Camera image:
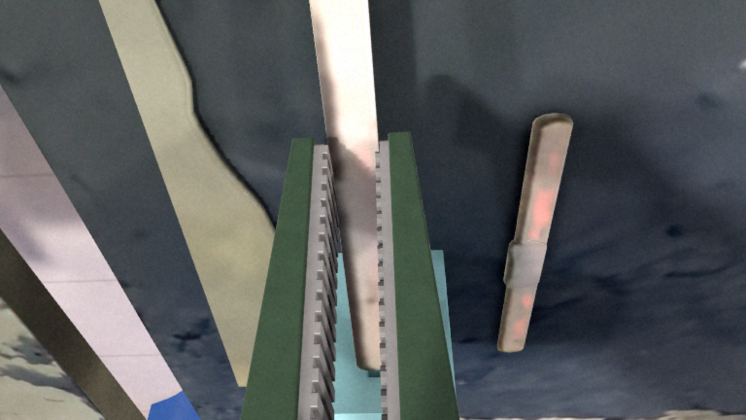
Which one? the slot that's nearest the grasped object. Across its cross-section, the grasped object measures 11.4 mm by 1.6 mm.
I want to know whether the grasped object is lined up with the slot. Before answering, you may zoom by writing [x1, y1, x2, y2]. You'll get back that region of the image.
[320, 270, 440, 390]
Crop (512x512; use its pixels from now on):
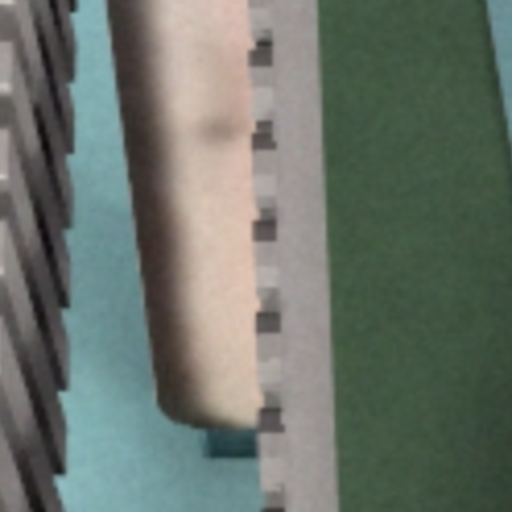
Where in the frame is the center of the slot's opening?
(287, 439)
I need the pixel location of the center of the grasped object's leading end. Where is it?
(240, 424)
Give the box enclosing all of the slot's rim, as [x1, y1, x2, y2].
[197, 419, 377, 459]
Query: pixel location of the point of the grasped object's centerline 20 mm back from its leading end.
(220, 223)
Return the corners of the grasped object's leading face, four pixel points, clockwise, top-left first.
(172, 419), (307, 410), (309, 428), (173, 438)
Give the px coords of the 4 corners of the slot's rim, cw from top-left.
(198, 422), (376, 419), (377, 456), (197, 459)
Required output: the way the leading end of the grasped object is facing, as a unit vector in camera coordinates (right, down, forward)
[0.07, 0.81, 0.58]
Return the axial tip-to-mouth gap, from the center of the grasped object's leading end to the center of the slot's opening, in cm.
0.18 cm
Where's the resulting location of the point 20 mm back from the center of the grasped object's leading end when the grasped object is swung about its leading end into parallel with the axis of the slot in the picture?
(222, 268)
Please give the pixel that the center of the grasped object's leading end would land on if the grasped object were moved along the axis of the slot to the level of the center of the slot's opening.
(242, 437)
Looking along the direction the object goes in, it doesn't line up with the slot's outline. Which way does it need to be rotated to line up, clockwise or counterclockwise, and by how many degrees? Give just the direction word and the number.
clockwise 3
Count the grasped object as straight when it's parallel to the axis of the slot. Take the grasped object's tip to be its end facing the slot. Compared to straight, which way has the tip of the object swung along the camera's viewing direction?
Toward the camera
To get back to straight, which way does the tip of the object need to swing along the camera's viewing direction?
Away from the camera
